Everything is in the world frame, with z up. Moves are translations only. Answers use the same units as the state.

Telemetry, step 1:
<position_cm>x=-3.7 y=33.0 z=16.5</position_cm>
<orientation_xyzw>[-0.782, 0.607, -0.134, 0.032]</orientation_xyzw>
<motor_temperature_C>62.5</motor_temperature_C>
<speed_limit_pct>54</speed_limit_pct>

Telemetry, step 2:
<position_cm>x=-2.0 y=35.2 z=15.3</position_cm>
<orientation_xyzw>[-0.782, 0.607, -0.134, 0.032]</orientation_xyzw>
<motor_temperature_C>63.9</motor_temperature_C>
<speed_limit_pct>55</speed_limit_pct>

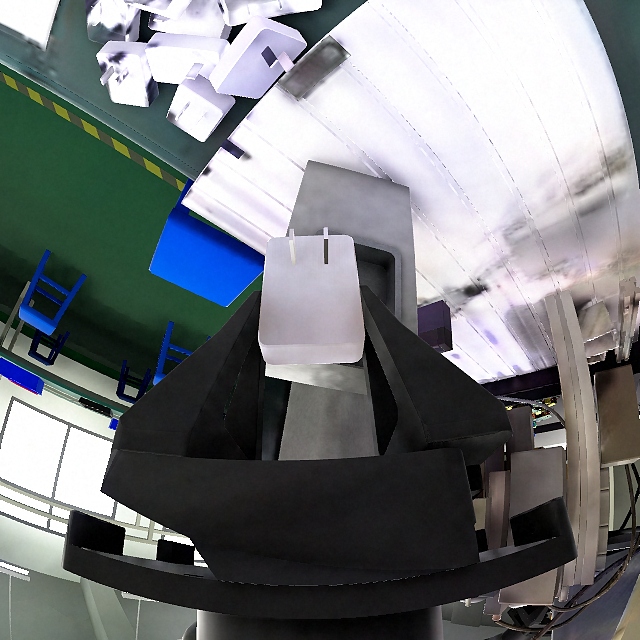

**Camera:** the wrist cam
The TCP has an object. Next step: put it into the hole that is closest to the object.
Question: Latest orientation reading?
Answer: [-0.782, 0.607, -0.134, 0.032]

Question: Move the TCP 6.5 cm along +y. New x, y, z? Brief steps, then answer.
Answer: Now at x=-2.0 y=35.2 z=15.3
Move by x=0.0 y=6.5 z=0.0
x: -2.0 + 0.0 = -2.0
y: 35.2 + 6.5 = 41.7
z: 15.3 + 0.0 = 15.3
=> x=-2.0 y=41.7 z=15.3

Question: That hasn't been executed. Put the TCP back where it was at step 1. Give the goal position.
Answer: x=-3.7 y=33.0 z=16.5
